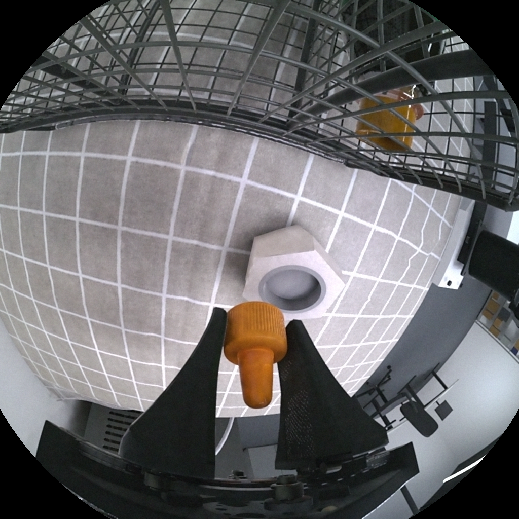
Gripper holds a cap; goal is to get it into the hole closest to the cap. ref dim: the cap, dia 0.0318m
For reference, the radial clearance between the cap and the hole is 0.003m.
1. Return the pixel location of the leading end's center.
x=253, y=322

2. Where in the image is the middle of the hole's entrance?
x=292, y=292

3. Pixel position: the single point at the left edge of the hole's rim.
x=263, y=289

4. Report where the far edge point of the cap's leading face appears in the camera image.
x=254, y=340

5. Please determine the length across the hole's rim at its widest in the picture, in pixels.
58 px

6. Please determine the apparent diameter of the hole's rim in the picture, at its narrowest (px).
41 px

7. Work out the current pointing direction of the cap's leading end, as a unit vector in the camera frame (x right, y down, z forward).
[-0.06, -0.52, 0.85]

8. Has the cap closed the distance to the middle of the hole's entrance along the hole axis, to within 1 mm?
no

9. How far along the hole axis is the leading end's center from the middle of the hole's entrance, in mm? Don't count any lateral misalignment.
31.4 mm

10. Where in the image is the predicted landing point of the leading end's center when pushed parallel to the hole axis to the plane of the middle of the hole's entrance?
x=261, y=282

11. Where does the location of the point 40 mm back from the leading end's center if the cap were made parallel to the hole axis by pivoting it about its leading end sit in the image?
x=239, y=395

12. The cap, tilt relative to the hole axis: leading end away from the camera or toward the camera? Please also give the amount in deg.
away, 5°

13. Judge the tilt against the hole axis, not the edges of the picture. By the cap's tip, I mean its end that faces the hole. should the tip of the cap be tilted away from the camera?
no

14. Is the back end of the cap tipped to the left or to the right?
right

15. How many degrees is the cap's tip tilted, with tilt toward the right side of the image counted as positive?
-11°

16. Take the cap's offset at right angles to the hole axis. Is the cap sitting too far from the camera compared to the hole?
No

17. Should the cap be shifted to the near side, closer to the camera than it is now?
No
